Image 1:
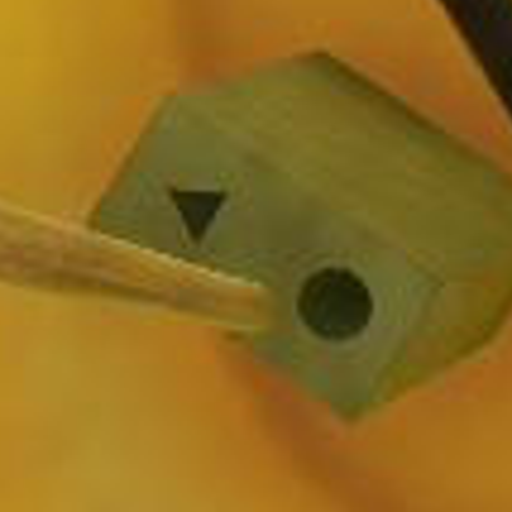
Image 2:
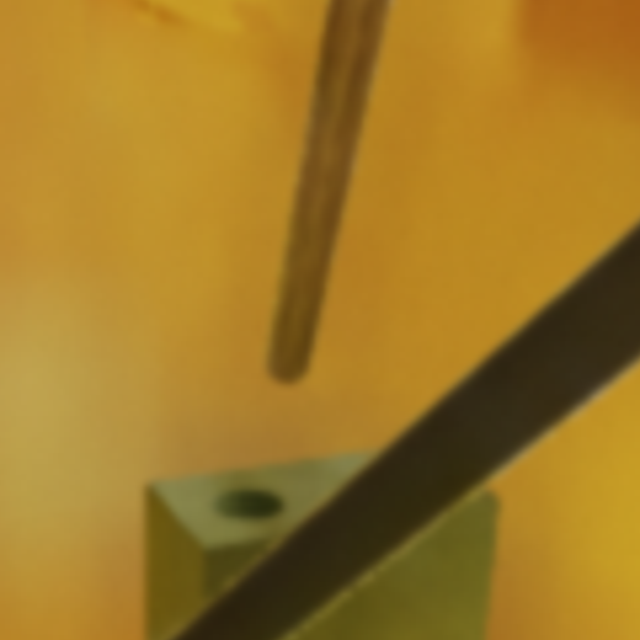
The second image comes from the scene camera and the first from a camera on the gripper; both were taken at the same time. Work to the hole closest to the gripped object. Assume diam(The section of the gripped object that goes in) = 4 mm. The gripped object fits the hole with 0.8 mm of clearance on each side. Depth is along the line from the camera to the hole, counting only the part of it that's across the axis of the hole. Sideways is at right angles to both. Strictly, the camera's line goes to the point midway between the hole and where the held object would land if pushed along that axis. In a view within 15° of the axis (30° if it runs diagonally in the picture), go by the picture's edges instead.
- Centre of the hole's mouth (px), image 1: [334, 304]
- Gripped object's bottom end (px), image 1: [255, 309]
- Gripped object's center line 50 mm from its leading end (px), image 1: [49, 257]
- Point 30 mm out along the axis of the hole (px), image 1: [200, 371]
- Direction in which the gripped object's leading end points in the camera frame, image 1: [0.42, 0.13, 0.90]
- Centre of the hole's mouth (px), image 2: [247, 504]
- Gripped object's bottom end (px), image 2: [283, 380]
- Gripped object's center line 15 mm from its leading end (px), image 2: [321, 190]
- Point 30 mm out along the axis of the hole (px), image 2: [258, 97]
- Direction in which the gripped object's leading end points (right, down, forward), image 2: [-0.21, 0.87, 0.45]
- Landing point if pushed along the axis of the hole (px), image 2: [279, 494]
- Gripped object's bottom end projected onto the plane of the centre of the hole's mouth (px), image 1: [295, 290]

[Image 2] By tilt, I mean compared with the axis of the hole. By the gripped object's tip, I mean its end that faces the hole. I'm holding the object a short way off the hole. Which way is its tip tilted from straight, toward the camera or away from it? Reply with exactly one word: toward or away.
away

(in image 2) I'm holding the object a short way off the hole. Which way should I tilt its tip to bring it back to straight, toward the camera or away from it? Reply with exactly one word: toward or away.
toward

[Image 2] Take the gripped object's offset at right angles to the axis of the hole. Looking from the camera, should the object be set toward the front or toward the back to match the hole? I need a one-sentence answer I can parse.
It should be set toward the front.

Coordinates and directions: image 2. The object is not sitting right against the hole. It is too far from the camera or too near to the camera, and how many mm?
Too far from the camera, by 2 mm.
